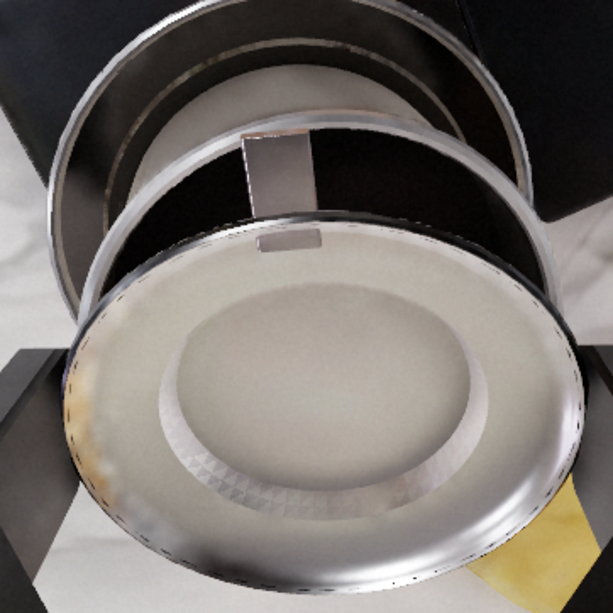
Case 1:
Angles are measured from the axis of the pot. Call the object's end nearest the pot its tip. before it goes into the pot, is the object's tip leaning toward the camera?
yes
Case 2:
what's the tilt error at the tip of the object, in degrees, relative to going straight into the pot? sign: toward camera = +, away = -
+11°
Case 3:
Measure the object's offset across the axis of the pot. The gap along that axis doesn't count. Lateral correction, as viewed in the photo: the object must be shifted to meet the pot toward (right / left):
Right
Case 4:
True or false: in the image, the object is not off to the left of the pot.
False
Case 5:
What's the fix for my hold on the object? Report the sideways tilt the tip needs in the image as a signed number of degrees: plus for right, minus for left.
-10°
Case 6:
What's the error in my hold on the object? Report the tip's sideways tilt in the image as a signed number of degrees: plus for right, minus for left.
10°
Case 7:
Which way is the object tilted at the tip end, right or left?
Right
